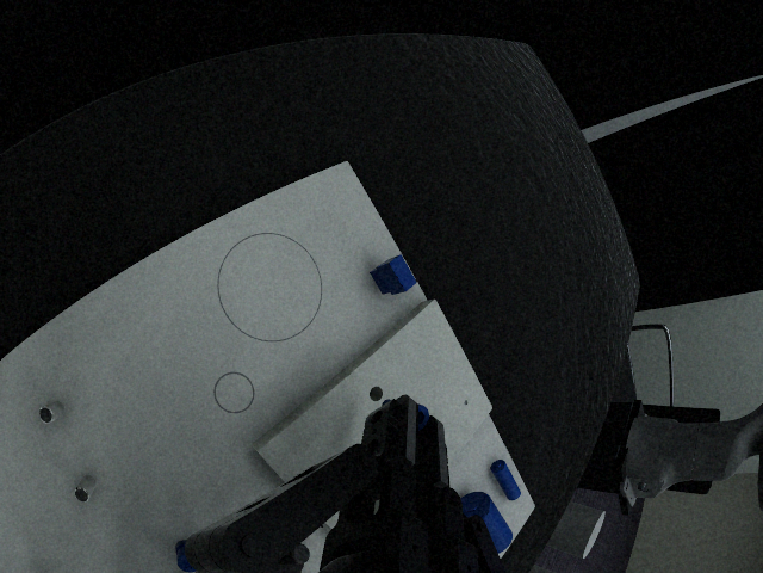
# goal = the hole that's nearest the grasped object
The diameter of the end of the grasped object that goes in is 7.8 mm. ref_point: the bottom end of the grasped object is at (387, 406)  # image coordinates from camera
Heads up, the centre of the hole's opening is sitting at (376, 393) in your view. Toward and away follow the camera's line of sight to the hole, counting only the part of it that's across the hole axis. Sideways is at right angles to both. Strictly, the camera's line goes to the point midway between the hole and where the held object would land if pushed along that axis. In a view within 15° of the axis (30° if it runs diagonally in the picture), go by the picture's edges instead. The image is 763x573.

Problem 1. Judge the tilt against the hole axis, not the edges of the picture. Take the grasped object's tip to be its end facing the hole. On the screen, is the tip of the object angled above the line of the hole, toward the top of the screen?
Yes
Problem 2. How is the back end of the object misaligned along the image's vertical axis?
Tilted down
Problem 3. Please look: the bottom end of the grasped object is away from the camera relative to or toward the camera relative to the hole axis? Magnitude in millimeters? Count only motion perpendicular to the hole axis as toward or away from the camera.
Toward, 8.1 mm
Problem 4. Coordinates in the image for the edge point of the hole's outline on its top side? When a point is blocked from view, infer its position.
(377, 386)
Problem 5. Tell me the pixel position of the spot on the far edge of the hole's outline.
(382, 395)
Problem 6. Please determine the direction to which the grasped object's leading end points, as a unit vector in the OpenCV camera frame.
[-0.52, 0.08, 0.85]
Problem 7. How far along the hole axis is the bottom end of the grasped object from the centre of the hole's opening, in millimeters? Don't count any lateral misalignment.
24.8 mm
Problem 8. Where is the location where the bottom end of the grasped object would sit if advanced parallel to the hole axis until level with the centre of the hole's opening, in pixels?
(362, 400)
